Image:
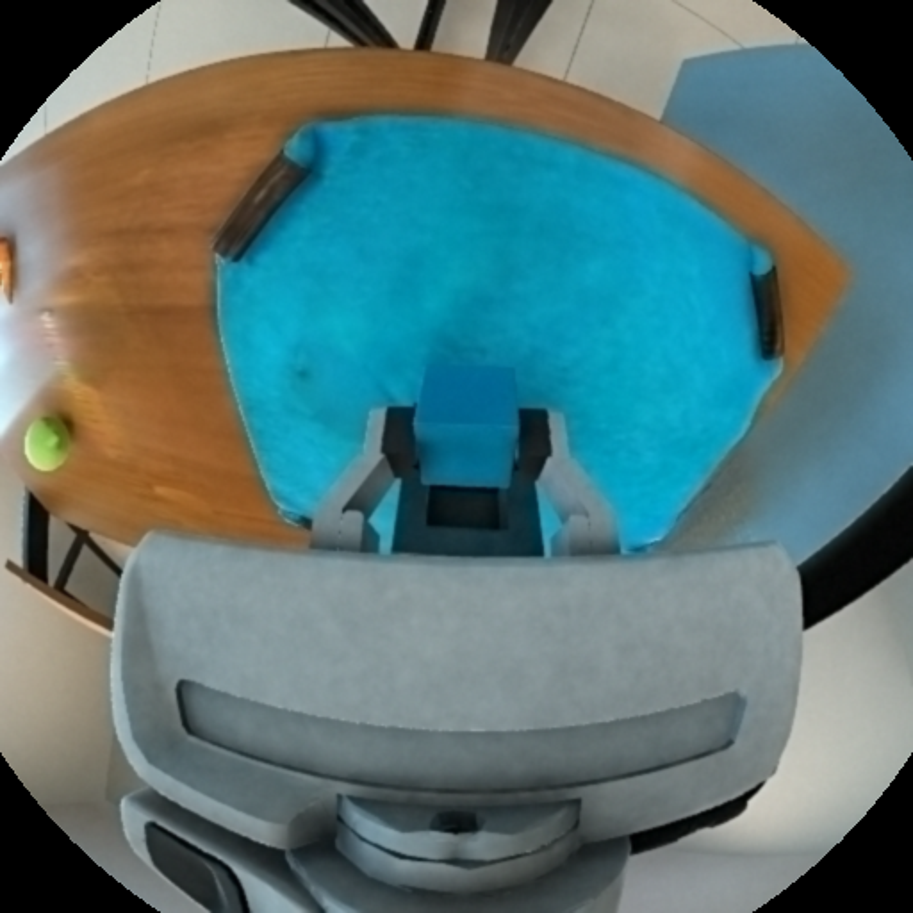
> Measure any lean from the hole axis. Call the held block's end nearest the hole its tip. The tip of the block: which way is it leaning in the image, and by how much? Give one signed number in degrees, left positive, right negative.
-4°

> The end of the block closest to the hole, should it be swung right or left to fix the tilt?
It should be swung left.

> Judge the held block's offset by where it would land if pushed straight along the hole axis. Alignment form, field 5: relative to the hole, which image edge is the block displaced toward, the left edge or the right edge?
Left edge

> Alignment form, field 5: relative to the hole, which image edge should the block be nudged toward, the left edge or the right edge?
Right edge

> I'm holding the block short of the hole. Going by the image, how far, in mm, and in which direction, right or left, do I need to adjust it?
2 mm, right

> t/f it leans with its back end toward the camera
true

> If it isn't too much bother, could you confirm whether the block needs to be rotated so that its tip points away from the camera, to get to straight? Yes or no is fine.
No
